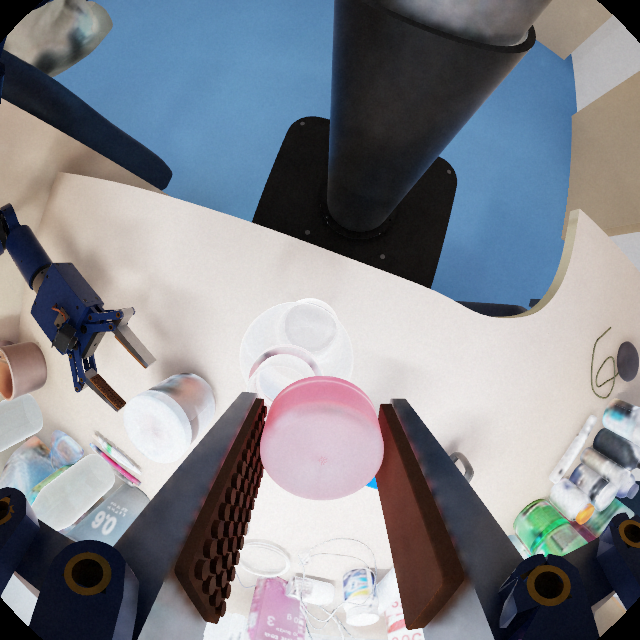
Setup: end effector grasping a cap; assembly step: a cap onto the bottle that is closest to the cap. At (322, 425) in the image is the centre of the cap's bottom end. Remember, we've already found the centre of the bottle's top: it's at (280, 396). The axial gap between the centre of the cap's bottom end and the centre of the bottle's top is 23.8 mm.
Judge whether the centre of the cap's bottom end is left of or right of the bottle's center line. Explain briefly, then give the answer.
Leading end at (322, 425), bottle at (280, 396)
Gap along the axis ≈ 23.8 mm
Pushed straight on, it lands at (322, 397)
Its miss has a component of 41.8 px right
Scale that way ≈ 2.74 px/mm
Offset = 41.8 / 2.74 = 15.3 mm
Final answer: right
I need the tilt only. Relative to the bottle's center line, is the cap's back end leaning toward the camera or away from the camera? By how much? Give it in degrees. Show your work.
Leading end at (322, 425)
10 mm back along its center line: (321, 444)
If it were straight, that would be at (321, 442)
The difference has a component of 2.4 px away from the camera
At about 3.34 px/mm, that's 2.4 / 3.34 = 0.7 mm
Its back end leans asin(0.7 / 10) = 4° that way, so its leading end points toward the camera
Final answer: away, 4°
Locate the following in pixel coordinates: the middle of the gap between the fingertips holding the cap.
(322, 434)
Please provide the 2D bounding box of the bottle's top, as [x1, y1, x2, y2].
[245, 362, 315, 428]
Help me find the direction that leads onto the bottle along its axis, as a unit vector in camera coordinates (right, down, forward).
[0.01, -0.09, 1.00]
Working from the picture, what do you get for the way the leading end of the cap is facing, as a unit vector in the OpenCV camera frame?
[0.01, -0.16, 0.99]
